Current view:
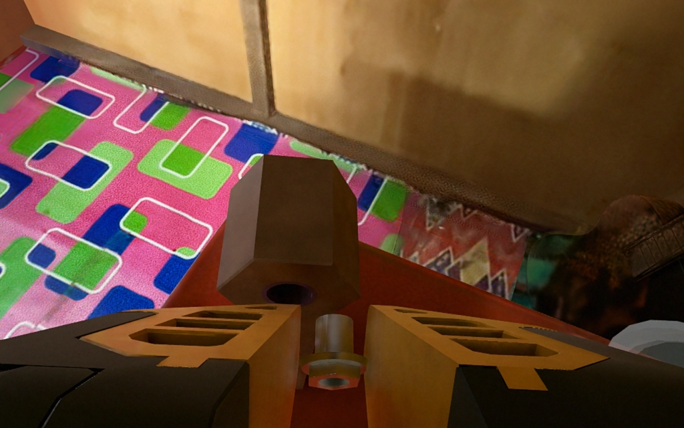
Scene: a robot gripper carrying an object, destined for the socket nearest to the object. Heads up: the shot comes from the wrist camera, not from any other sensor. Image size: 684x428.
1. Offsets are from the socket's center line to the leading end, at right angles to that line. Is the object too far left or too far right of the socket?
right

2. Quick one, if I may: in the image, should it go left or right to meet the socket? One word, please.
left

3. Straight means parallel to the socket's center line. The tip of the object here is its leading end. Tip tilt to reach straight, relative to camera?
3.0° away from the camera.

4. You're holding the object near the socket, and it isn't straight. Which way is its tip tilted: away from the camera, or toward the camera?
toward
